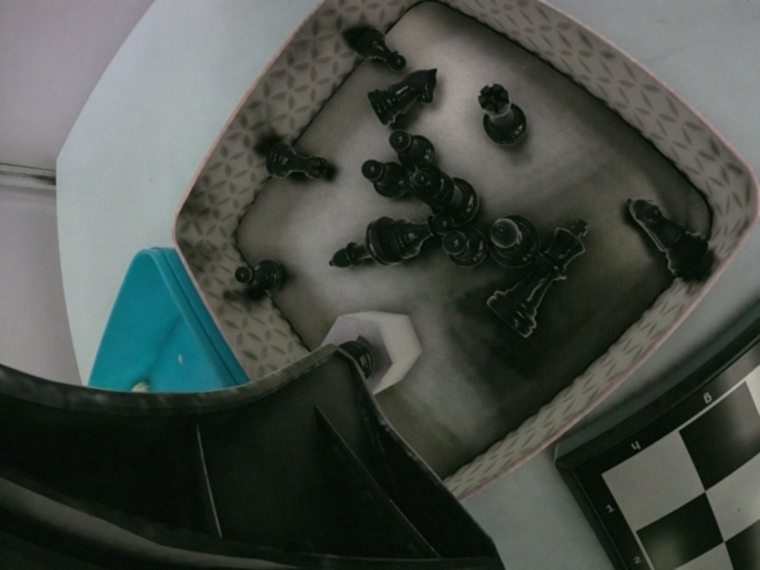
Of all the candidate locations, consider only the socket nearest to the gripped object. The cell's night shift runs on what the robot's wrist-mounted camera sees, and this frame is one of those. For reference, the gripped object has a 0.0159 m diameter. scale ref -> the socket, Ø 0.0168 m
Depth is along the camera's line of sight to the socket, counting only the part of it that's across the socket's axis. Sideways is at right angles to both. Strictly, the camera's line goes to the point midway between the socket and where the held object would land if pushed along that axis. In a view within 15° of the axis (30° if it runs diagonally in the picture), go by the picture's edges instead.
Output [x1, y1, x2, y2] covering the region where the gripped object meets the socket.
[310, 320, 410, 420]
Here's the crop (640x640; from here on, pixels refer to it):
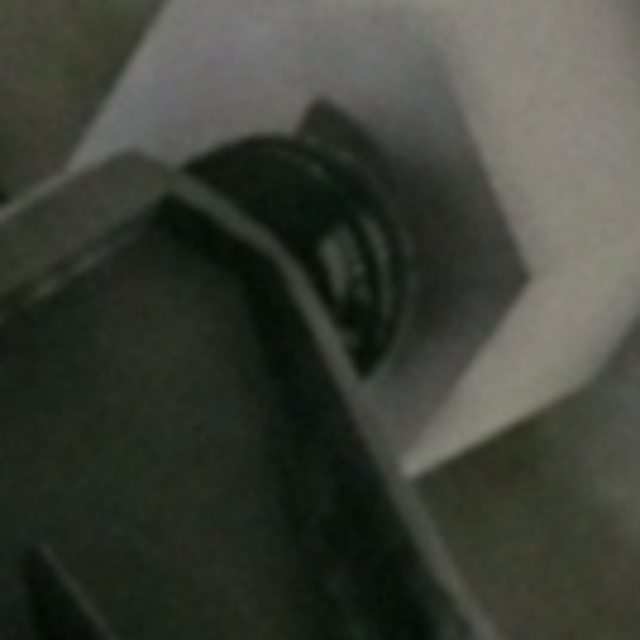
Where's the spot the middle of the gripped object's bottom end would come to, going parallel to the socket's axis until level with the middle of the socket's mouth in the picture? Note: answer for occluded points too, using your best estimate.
(305, 259)
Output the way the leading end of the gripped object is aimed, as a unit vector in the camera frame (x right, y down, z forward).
[0.42, -0.08, 0.90]
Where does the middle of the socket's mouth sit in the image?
(282, 230)
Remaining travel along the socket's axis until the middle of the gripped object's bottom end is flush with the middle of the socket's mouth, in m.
0.0016 m
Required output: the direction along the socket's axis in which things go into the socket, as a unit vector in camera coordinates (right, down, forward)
[0.45, 0.00, 0.89]
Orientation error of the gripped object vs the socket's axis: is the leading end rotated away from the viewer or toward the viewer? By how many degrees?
0°
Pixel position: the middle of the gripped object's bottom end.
(290, 264)
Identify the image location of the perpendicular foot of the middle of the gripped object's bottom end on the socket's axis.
(268, 234)
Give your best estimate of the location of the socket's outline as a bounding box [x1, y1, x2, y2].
[159, 85, 413, 371]
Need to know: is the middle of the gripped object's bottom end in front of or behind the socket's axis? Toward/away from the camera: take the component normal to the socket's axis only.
in front
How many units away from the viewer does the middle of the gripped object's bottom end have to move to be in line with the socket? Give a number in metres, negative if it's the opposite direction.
+0.0008
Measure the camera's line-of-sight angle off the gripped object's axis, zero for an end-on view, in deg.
33
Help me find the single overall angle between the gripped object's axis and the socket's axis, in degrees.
5
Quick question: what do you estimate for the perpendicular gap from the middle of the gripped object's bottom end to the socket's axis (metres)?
0.0022
